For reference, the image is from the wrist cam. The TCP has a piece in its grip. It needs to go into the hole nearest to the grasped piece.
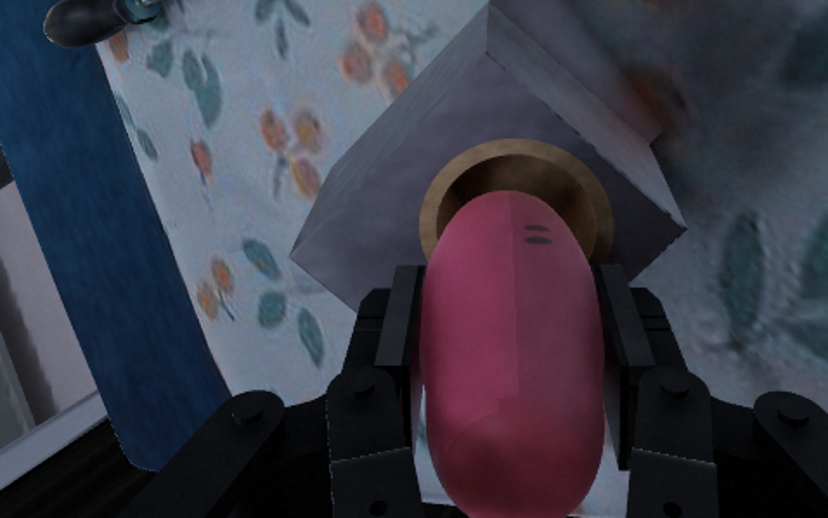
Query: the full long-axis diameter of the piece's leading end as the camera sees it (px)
128
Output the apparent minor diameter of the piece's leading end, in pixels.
116
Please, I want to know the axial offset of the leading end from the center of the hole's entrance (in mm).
2
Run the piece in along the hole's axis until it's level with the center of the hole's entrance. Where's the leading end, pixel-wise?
(506, 244)
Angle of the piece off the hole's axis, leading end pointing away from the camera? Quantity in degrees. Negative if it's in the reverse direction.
0
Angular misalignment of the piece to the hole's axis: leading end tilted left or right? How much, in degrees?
1° left
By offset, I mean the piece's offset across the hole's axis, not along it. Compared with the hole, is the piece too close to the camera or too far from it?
Too far
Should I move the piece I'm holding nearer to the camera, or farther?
I should move it nearer.
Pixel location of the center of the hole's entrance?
(516, 229)
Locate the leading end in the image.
(506, 247)
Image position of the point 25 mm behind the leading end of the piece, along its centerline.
(509, 308)
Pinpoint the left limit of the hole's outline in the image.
(436, 230)
